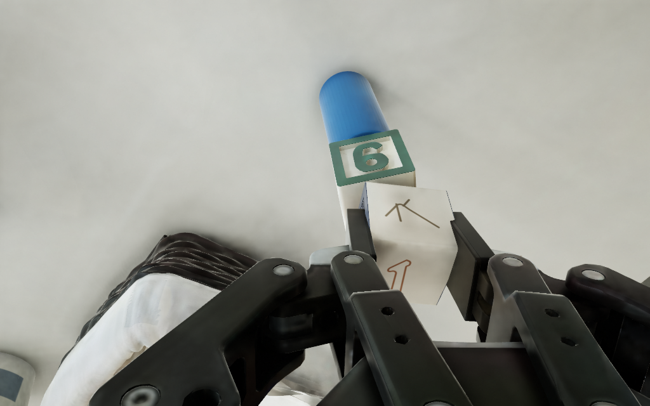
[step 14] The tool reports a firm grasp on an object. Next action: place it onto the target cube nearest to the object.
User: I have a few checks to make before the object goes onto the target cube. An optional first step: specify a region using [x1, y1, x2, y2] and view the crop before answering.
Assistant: [290, 130, 470, 310]
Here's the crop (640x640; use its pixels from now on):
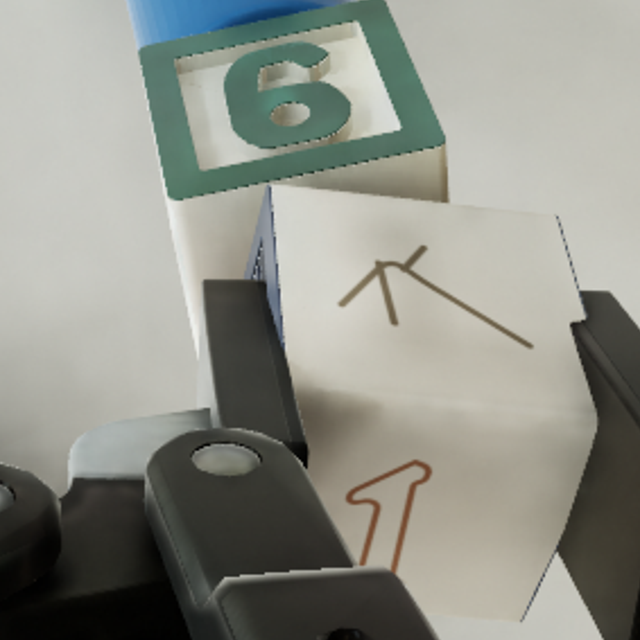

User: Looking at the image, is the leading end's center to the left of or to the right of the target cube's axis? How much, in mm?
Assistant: Right, 5.1 mm

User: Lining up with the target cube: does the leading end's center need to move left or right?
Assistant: Left

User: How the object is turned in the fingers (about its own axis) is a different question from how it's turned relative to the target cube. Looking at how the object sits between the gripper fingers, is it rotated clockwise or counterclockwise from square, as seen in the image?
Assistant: Clockwise

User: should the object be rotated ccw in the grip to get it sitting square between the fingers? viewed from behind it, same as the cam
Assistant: yes

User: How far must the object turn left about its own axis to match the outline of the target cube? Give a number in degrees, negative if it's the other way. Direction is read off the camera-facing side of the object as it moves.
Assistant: 18

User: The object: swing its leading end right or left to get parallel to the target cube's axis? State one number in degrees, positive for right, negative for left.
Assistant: -6

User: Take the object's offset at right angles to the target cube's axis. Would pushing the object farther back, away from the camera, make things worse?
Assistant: Yes

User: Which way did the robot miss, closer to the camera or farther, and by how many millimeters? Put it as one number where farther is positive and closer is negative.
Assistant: +2.4 mm

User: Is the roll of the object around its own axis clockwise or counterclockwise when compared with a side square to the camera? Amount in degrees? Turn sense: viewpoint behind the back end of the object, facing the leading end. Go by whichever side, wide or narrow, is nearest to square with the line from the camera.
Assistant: Clockwise, 21°
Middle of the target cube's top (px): (321,280)
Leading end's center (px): (378,302)
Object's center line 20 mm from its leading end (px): (403,438)
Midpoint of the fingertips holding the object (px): (393,377)
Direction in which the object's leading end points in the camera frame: [0.00, -0.65, 0.76]
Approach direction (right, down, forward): [-0.11, -0.65, 0.76]
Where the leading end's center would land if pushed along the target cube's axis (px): (371,280)
